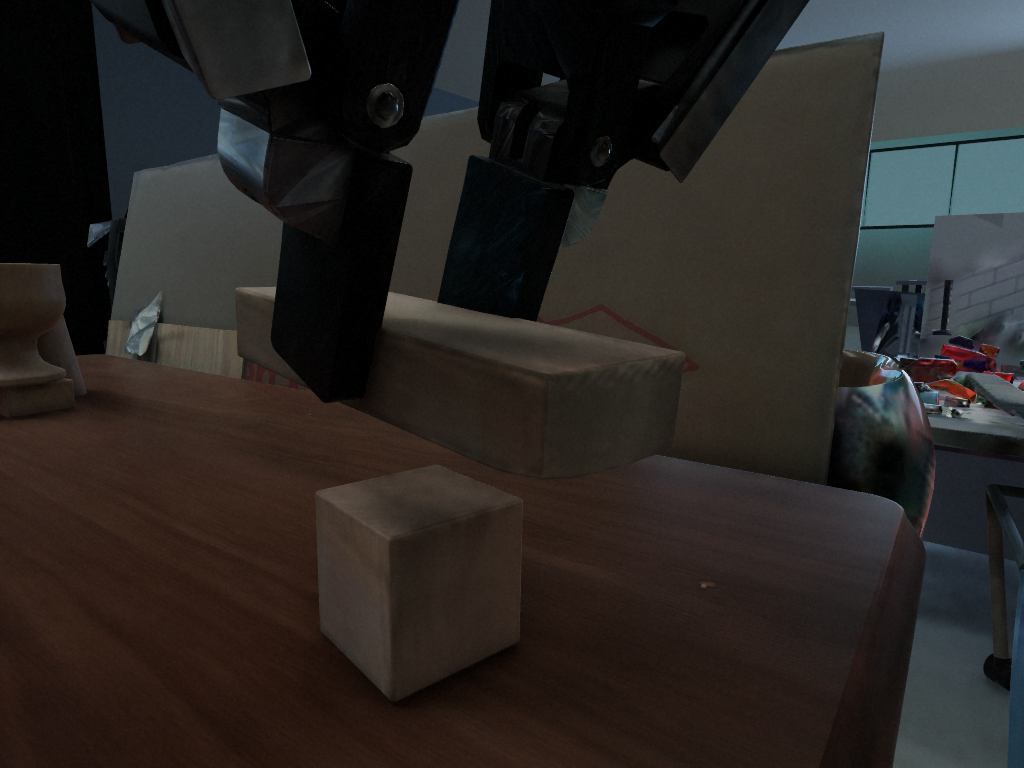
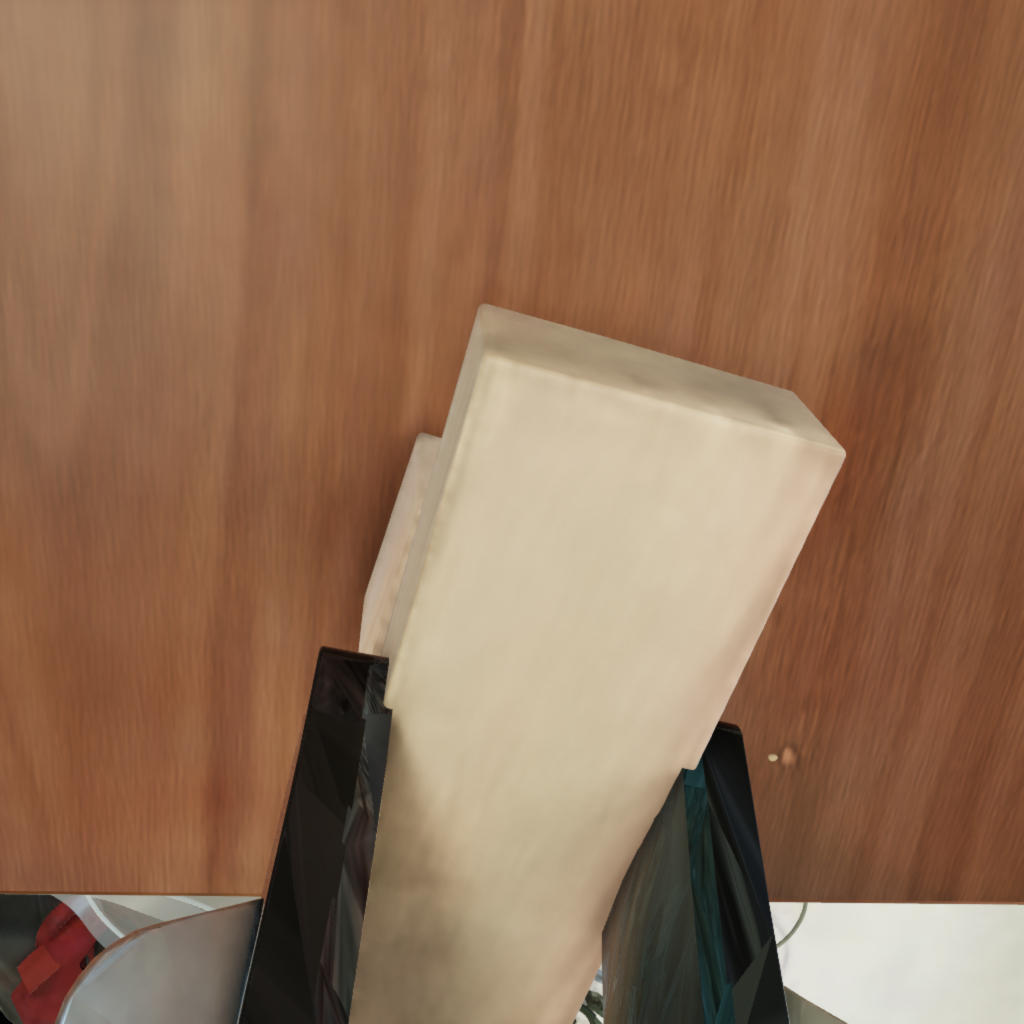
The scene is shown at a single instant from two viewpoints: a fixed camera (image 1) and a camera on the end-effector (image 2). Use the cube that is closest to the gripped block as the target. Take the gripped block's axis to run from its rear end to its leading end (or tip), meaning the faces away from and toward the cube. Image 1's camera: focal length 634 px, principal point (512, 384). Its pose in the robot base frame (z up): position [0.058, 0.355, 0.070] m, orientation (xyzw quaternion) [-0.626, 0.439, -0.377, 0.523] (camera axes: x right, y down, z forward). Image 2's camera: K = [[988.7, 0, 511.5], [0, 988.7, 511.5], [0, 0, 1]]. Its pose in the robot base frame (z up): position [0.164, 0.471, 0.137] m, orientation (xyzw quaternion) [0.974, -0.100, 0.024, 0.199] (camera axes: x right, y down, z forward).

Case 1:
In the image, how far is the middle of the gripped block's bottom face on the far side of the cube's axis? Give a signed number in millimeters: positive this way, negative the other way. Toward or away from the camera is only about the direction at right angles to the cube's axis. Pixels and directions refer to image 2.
+0.3
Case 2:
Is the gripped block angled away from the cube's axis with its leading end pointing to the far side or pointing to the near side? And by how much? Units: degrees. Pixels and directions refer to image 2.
near side, 4.3°
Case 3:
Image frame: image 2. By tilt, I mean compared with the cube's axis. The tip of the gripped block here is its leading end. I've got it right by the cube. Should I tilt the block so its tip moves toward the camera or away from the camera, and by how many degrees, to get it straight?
Tip away from the camera, 4.3°
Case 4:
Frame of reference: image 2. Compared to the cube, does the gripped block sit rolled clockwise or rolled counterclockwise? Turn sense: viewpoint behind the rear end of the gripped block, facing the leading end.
counterclockwise
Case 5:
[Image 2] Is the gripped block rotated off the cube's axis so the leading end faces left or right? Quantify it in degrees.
right, 2.6°
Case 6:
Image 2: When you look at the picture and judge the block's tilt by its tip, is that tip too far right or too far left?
The tip is too far right.
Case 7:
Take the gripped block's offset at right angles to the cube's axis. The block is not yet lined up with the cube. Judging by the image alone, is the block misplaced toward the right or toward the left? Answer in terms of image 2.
Toward the left
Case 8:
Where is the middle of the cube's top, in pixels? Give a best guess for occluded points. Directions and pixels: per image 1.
(417, 494)
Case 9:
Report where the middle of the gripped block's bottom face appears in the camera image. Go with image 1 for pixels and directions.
(415, 394)
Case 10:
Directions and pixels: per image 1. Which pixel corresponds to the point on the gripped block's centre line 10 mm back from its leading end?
(417, 340)
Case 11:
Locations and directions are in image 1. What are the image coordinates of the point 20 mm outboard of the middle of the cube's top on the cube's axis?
(416, 389)
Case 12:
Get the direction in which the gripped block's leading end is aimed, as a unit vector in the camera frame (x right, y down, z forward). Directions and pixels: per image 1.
[-0.06, 0.97, 0.24]
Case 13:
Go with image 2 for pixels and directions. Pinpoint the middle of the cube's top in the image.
(492, 641)
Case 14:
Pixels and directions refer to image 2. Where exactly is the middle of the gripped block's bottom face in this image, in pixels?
(499, 734)
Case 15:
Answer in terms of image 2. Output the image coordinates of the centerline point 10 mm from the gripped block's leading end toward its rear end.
(503, 801)
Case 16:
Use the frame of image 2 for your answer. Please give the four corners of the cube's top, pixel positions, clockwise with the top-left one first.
(417, 505), (641, 570), (558, 760), (347, 709)
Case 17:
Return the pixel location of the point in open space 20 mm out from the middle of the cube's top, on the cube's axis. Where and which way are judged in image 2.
(505, 736)
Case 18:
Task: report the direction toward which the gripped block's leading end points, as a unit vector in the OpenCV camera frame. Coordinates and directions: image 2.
[-0.05, -0.46, 0.89]
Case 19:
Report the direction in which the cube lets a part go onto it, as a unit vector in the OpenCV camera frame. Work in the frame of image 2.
[-0.09, -0.38, 0.92]
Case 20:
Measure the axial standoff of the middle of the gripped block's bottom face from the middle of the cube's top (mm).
19.1 mm
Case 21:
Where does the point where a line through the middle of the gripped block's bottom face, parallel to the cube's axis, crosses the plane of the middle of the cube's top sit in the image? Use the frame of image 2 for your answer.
(487, 644)
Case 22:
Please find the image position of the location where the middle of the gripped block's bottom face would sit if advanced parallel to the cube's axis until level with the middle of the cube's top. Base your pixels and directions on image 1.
(417, 495)
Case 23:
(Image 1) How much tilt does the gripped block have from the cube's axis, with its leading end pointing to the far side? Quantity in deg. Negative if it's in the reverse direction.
+4.5
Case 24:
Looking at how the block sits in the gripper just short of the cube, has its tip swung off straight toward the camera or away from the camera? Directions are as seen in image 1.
Its tip has swung 4.5° away from the camera.
